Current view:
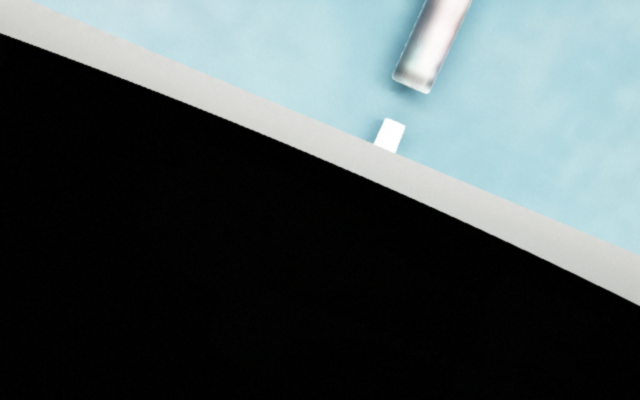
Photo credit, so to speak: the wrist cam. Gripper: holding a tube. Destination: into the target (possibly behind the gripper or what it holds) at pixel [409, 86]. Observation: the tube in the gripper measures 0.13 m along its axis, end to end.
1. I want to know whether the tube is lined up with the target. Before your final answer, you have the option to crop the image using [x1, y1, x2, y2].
[350, 60, 450, 160]
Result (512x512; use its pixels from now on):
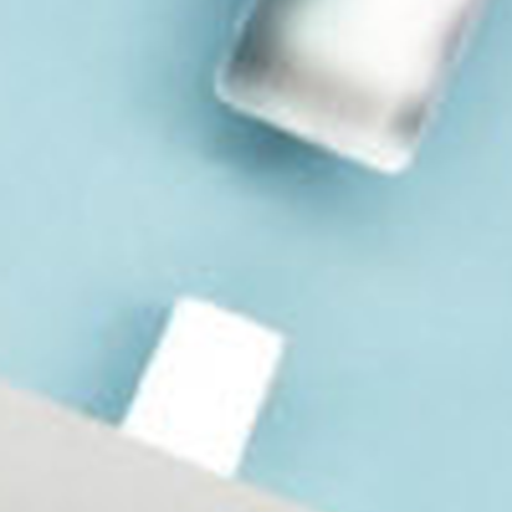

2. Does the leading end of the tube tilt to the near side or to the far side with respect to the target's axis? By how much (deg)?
8 degrees to the far side

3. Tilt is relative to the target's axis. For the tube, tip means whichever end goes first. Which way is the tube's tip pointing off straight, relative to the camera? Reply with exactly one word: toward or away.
away

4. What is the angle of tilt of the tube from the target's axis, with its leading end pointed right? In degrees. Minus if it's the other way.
-2
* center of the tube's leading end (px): [232, 318]
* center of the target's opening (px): [304, 135]
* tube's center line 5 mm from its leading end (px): [196, 403]
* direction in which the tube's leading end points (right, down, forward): [0.38, -0.92, -0.09]
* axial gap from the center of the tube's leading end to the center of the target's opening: 10 mm
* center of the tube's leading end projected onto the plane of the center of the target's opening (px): [315, 138]
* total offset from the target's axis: 3 mm
